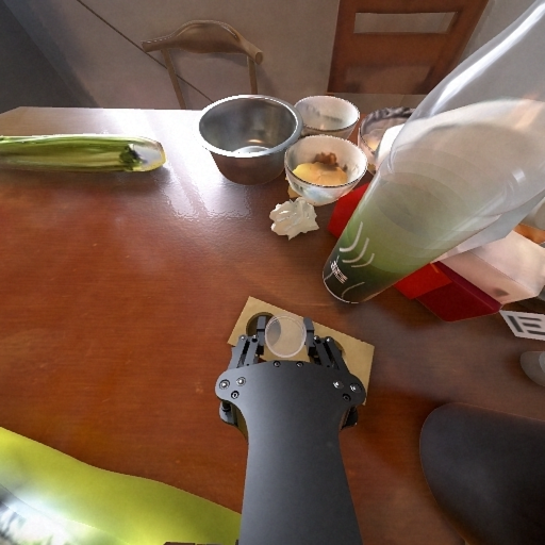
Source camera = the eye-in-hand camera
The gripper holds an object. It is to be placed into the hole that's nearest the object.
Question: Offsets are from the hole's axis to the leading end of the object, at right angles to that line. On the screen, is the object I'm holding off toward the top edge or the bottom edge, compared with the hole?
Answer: bottom

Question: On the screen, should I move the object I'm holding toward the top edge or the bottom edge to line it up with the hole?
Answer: top

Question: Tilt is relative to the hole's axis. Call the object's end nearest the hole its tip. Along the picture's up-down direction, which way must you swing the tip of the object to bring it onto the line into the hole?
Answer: Upward

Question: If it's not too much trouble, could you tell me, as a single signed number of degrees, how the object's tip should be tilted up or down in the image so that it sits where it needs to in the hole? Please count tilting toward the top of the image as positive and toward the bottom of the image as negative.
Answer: +5°

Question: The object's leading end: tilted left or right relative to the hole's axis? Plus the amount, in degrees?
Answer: 0°
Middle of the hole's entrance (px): (263, 329)
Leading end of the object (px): (284, 337)
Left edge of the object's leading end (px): (266, 337)
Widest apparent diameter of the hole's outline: 37 px
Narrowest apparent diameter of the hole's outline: 35 px
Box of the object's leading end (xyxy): [266, 319, 302, 356]
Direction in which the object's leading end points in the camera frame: [-0.01, 0.51, 0.86]
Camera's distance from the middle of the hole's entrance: 20.6 cm

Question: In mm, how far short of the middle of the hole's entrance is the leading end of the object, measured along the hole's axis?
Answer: Hard to tell when looking along the axis: about 12 to 34 mm. A look from the side would settle it.
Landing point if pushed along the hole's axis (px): (283, 339)
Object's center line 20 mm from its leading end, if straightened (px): (285, 334)
